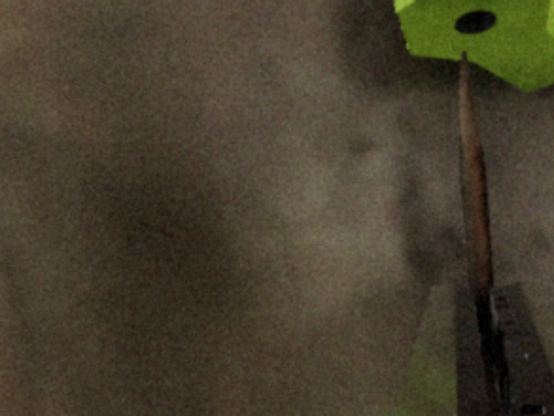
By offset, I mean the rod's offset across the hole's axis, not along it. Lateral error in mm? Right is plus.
-2.2 mm

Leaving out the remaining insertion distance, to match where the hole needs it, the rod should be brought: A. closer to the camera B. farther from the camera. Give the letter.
B
